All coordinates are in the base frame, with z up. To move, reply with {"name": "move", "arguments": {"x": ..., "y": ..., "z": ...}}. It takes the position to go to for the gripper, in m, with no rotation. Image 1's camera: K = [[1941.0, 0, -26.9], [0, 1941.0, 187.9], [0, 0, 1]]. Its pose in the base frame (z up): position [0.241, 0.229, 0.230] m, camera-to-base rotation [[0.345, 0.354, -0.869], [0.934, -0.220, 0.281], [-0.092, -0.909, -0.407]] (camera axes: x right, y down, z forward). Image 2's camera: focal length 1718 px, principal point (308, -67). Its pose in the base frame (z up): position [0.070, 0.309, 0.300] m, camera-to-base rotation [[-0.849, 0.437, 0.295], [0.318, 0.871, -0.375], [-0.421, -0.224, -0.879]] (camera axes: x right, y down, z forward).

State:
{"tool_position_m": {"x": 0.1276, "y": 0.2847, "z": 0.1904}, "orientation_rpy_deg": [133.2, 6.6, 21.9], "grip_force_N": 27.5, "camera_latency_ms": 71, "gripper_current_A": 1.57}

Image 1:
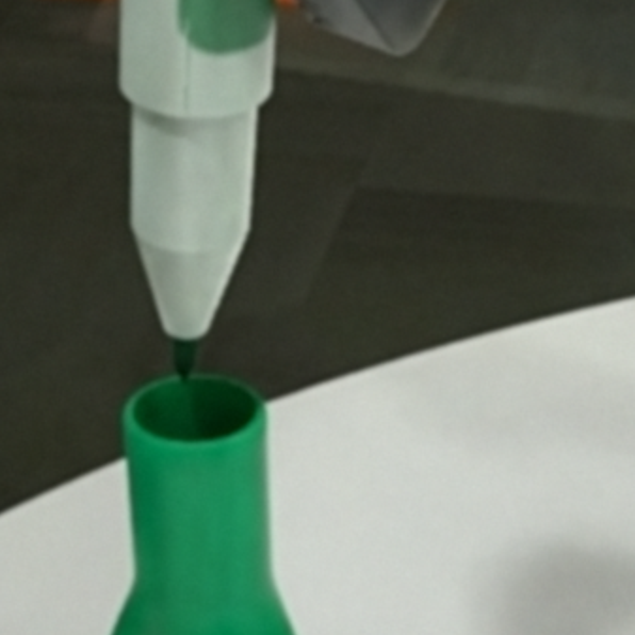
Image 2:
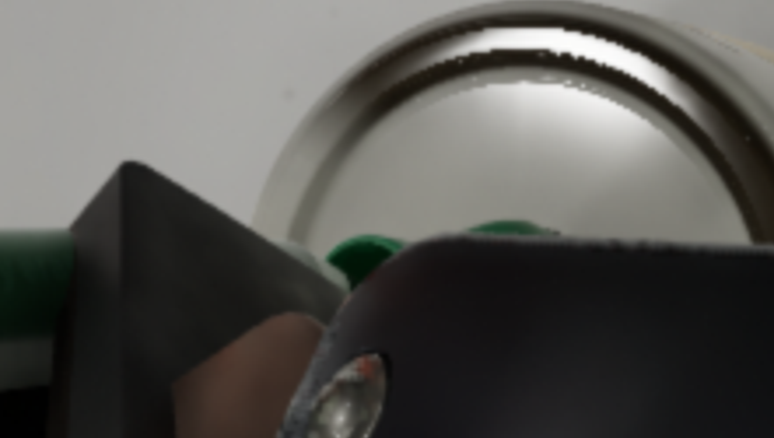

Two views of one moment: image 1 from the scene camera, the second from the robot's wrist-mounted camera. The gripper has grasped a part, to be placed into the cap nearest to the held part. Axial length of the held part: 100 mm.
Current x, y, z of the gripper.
{"x": 0.1276, "y": 0.2847, "z": 0.1904}

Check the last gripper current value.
1.57 A

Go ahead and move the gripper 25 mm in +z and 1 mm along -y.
{"name": "move", "arguments": {"x": 0.1276, "y": 0.2837, "z": 0.2154}}

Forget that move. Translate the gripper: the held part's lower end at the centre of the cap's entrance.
{"name": "move", "arguments": {"x": 0.1284, "y": 0.2852, "z": 0.1885}}
